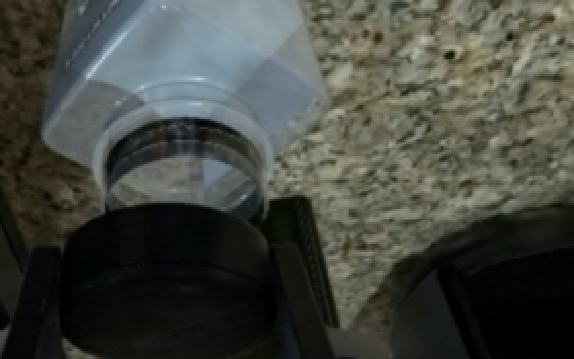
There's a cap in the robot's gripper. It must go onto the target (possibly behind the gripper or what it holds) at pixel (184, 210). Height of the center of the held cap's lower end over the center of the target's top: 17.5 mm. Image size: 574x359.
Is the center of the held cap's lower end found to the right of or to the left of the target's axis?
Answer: Left

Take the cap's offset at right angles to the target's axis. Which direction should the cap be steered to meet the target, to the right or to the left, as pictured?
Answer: It should be steered to the right.

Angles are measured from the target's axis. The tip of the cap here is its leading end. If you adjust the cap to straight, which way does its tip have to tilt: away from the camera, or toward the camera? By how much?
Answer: Away from the camera, 3 degrees

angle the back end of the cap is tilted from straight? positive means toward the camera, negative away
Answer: -3°
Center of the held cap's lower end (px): (165, 260)
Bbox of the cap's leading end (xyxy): [63, 200, 268, 306]
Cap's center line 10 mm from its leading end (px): (166, 294)
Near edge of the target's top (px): (183, 152)
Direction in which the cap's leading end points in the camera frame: [0.02, -0.76, 0.65]
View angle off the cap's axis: 60°
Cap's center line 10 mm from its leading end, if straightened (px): (165, 293)
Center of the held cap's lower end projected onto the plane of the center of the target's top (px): (165, 208)
